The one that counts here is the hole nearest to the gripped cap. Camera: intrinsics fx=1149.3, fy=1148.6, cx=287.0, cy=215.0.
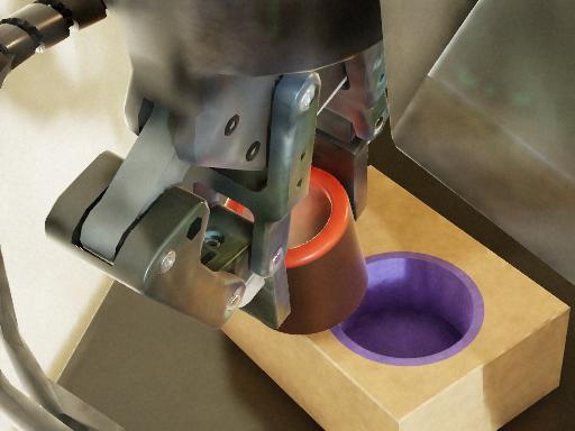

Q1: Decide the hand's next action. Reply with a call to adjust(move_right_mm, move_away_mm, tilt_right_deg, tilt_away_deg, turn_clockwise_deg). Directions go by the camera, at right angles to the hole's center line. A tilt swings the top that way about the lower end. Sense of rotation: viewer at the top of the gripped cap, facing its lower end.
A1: adjust(29.7, -5.8, 8, 10, 0)
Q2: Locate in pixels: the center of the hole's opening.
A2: (403, 305)
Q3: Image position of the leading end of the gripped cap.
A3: (306, 283)
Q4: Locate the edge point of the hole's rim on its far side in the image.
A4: (399, 257)
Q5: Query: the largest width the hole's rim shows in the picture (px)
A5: 141
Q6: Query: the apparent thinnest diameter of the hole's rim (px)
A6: 100
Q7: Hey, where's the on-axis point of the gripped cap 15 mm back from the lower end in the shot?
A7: (297, 254)
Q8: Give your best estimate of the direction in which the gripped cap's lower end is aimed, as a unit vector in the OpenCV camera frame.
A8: [0.20, 0.62, 0.76]
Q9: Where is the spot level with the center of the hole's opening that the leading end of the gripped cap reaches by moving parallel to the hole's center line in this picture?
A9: (307, 294)
